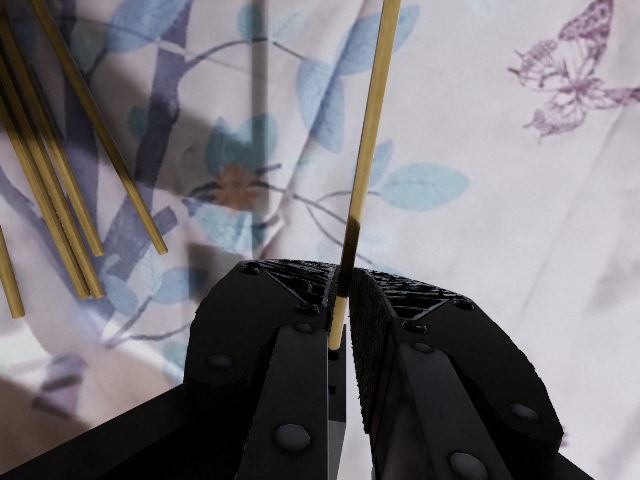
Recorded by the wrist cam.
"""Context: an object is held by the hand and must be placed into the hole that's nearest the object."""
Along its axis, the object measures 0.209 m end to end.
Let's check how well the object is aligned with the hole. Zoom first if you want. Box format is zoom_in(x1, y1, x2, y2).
zoom_in(280, 280, 380, 380)
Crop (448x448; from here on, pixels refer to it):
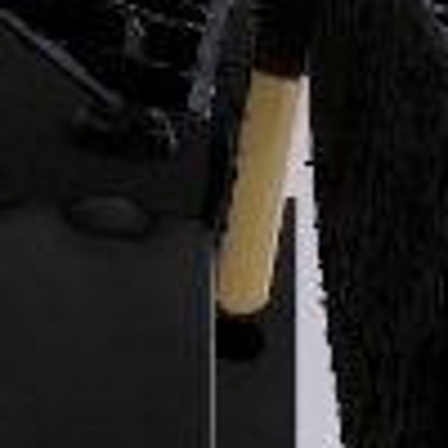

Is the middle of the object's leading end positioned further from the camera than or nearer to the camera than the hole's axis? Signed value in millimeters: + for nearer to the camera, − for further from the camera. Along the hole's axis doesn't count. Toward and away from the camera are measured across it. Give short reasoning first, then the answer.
Leading end at (236, 302), hole at (231, 338)
Gap along the axis ≈ 1.6 mm
Pushed straight in, it lands at (234, 317)
Its miss has a component of 22.2 px further from the camera
Scale that way ≈ 6.64 px/mm
Offset = 22.2 / 6.64 = 3.3 mm
Answer: -3.3

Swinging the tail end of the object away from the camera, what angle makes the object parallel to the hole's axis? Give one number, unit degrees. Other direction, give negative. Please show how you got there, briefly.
If it were straight, the object would be seen about 56° from end-on
It's seen about 61° from end-on
Its tail end leans 61 - 56 = 5° further from the camera, so its leading end points nearer to the camera
Answer: -5

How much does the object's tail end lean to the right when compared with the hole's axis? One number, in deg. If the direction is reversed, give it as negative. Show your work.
Leading end at (236, 302)
20 mm back along its center line: (271, 100)
If it were straight, that would be at (265, 109)
The difference has a component of 4.1 px to the right
At about 11.32 px/mm, that's 4.1 / 11.32 = 0.4 mm
Its tail end leans asin(0.4 / 20) = 1° that way, so its leading end points to the left
Answer: 1

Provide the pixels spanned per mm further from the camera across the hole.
6.8

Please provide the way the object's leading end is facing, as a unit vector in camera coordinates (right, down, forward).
[-0.15, 0.97, 0.21]

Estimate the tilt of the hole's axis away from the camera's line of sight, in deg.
54°
